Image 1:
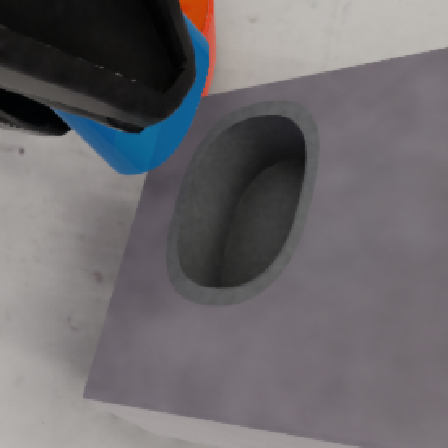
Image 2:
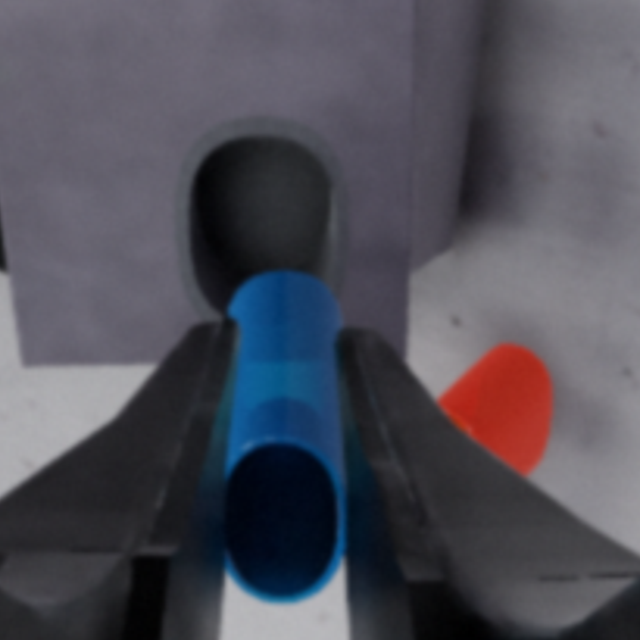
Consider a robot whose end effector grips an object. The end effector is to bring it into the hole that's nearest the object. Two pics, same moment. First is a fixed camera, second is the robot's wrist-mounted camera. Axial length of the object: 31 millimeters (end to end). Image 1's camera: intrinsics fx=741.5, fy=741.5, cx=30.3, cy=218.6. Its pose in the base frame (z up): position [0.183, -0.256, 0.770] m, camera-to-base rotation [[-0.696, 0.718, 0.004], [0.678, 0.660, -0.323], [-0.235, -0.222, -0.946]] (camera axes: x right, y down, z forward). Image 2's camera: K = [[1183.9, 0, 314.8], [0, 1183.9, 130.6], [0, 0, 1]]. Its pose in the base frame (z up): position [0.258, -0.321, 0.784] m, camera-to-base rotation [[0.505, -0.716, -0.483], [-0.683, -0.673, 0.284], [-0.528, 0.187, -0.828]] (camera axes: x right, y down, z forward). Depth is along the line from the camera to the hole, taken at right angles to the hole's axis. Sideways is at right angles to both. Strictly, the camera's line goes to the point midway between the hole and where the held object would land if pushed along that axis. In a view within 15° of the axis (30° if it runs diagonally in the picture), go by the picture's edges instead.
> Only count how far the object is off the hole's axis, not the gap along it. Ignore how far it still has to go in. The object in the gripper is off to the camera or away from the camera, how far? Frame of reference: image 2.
Away from the camera, 5.6 mm.
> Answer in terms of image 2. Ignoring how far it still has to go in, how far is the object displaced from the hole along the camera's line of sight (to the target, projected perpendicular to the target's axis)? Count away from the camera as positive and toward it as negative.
+5.6 mm
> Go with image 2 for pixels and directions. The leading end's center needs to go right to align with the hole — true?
No
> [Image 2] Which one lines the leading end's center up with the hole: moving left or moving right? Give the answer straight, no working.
Left
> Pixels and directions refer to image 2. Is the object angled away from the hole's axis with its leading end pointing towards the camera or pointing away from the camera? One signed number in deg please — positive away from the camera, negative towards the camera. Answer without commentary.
-2.2
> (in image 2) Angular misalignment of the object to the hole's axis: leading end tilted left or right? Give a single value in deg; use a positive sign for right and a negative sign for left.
+1.0
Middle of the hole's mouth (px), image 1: (239, 198)
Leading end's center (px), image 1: (158, 102)
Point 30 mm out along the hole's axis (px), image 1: (134, 101)
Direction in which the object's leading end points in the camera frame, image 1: [0.65, 0.49, 0.59]
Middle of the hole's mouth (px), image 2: (262, 234)
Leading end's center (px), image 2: (285, 352)
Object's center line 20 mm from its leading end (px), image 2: (282, 456)
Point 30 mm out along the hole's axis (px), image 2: (258, 354)
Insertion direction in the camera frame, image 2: [-0.02, -0.43, 0.90]
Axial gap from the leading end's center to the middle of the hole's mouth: 21.8 mm
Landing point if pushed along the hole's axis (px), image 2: (284, 266)
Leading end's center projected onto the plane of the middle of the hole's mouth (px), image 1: (229, 170)
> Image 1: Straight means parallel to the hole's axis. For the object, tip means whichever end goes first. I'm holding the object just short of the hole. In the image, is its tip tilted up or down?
Down
